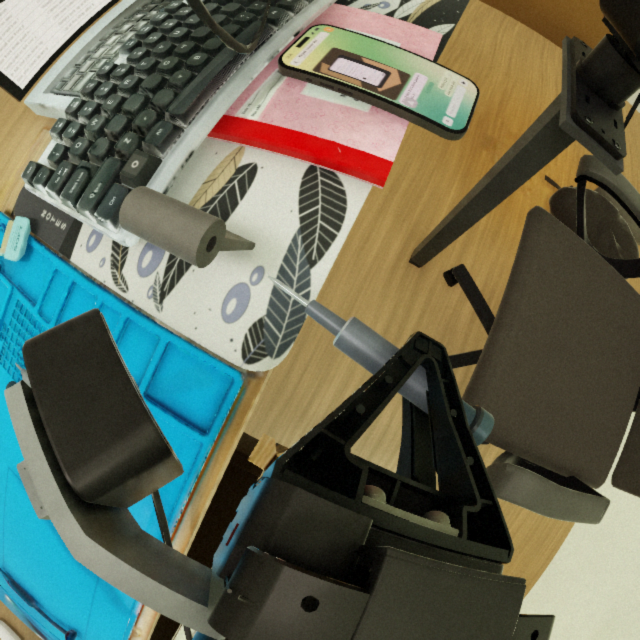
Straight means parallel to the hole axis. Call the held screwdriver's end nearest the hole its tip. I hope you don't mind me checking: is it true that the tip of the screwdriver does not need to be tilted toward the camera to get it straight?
No

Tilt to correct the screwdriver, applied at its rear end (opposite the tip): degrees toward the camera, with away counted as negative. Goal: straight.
-7°

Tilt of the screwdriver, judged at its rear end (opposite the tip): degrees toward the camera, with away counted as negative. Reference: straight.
7°

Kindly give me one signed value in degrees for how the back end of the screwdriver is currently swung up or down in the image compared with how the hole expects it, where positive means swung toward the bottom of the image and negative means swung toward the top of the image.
+9°

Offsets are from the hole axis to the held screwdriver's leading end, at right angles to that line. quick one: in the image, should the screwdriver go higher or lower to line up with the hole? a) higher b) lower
a

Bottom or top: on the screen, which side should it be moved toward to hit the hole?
top

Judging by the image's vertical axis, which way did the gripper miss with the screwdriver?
Down

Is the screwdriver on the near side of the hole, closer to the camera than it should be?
Yes

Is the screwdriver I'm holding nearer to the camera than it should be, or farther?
It's nearer than it should be.

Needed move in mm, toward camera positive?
-4 mm
